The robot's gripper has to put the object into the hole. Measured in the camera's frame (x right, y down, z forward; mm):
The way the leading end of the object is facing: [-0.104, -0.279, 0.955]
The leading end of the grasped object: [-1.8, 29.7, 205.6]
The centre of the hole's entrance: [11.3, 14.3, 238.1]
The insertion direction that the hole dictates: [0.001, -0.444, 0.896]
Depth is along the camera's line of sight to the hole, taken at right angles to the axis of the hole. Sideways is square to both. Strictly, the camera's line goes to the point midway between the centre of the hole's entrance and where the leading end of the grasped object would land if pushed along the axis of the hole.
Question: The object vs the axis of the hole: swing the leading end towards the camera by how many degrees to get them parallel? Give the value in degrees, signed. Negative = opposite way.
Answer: 10
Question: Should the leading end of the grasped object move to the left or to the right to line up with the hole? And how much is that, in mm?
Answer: 13.0 mm right
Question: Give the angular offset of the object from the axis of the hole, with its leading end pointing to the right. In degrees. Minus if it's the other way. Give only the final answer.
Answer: -6
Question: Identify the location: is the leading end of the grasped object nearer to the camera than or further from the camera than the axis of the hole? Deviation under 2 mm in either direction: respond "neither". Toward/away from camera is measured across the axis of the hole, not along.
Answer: neither
